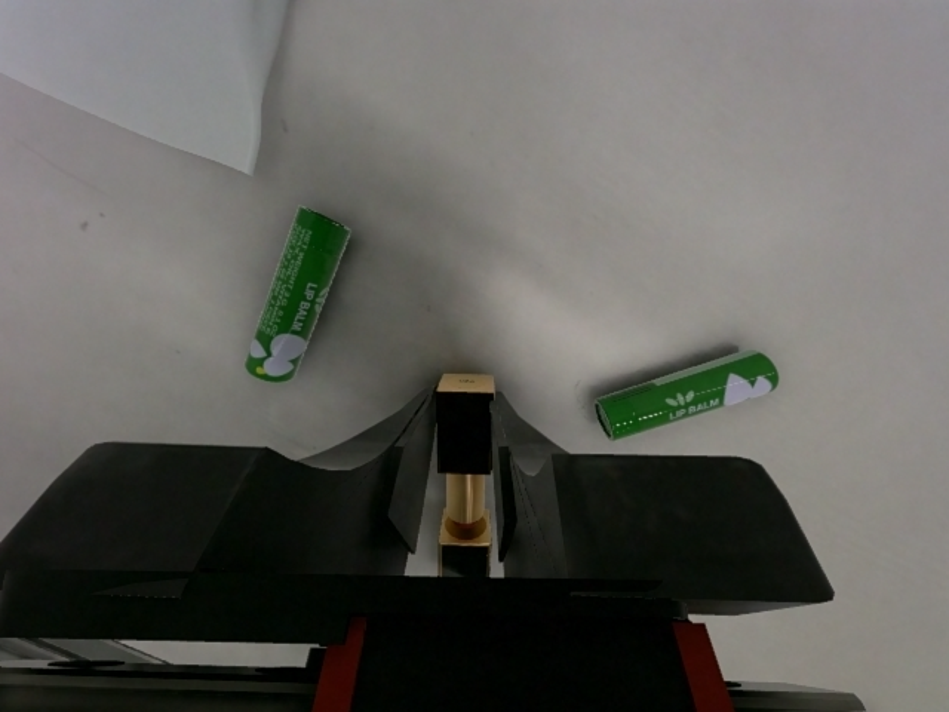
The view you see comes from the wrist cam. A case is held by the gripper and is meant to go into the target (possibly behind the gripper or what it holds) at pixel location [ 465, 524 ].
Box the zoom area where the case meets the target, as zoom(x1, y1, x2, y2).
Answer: zoom(390, 390, 590, 590)
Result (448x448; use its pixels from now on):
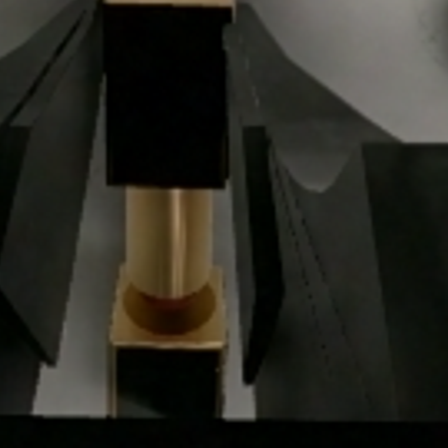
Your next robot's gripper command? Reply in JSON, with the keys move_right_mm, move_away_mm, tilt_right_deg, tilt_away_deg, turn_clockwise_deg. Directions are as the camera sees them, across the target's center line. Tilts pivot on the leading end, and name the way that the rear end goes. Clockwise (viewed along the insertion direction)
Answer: {"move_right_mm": 0.3, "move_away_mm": -1.6, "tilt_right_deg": 1, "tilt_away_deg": 1, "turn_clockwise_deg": 0}
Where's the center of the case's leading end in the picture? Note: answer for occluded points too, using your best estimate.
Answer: [168, 289]
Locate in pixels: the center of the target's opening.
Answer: [169, 299]
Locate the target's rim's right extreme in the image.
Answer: [216, 301]
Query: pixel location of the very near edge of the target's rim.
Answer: [168, 335]
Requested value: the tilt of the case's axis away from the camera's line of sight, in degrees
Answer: 50°
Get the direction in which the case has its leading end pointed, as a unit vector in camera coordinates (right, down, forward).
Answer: [-0.02, 0.97, 0.25]
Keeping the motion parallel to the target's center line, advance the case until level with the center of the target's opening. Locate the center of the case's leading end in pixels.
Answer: [168, 294]
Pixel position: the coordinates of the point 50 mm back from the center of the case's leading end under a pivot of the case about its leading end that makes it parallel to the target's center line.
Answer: [175, 68]
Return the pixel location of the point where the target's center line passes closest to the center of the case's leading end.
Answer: [169, 295]
